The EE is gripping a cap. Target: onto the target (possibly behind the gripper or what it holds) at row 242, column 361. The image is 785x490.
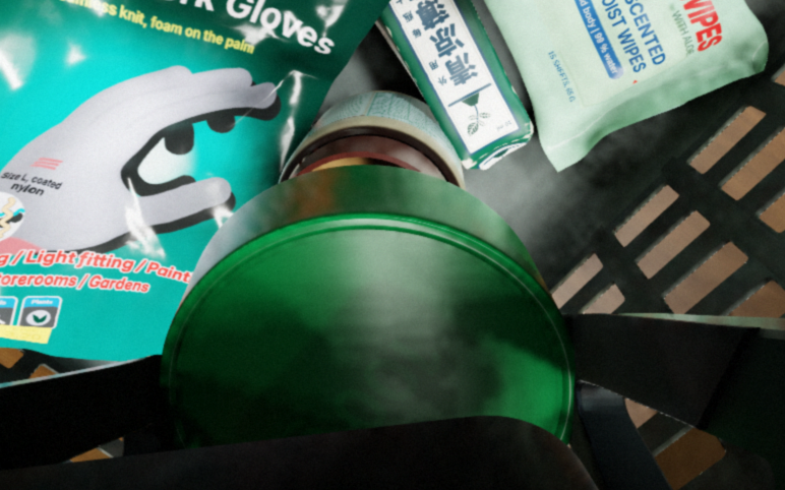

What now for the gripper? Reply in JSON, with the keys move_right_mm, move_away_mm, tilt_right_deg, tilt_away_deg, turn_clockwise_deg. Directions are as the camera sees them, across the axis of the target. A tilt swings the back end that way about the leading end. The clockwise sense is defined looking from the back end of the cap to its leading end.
{"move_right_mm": -4.6, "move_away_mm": 17.6, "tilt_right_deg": -7, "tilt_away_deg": 1, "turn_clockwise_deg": 0}

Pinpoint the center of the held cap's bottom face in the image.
(362, 334)

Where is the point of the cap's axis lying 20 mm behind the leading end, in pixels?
(364, 404)

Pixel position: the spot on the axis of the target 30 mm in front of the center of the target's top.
(350, 289)

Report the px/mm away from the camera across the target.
2.9

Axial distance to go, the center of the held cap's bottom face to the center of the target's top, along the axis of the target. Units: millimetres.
76.6 mm

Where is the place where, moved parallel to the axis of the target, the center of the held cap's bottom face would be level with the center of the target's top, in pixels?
(387, 194)
